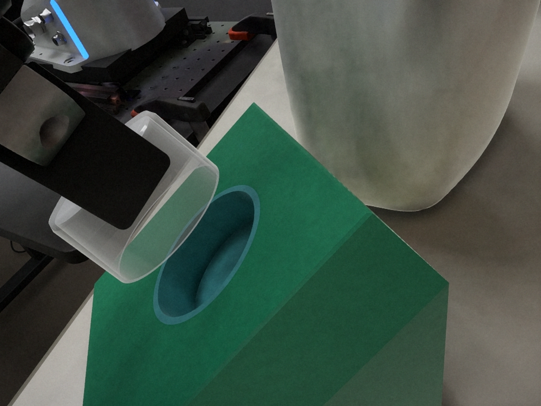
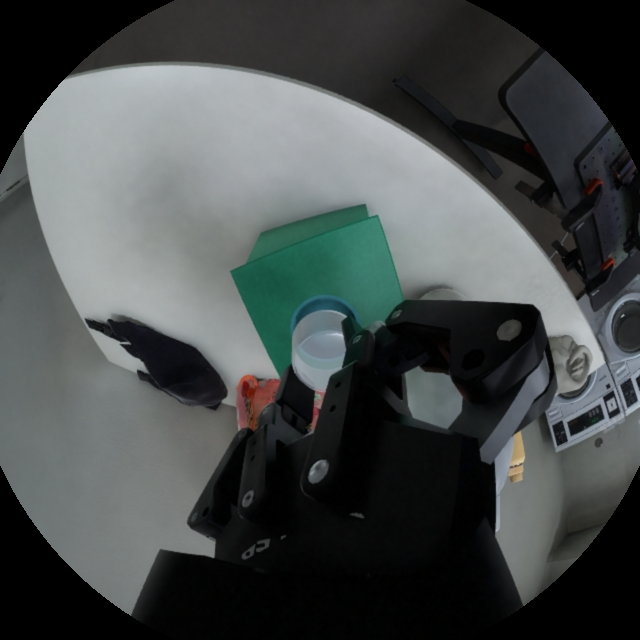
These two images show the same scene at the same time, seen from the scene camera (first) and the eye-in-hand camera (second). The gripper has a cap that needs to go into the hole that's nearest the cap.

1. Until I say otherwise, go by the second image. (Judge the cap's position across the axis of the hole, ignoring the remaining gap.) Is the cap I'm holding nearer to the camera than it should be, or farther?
It's farther than it should be.

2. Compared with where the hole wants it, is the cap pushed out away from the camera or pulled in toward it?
Pushed out

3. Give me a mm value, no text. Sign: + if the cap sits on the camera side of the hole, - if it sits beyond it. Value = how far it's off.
-2.0

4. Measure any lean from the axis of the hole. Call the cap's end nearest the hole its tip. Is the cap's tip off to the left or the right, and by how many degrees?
The left, 3.9°

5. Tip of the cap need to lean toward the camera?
No

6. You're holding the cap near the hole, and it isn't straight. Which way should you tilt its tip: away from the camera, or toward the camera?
away

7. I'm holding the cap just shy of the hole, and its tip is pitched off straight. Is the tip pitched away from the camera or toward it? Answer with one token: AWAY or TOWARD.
TOWARD
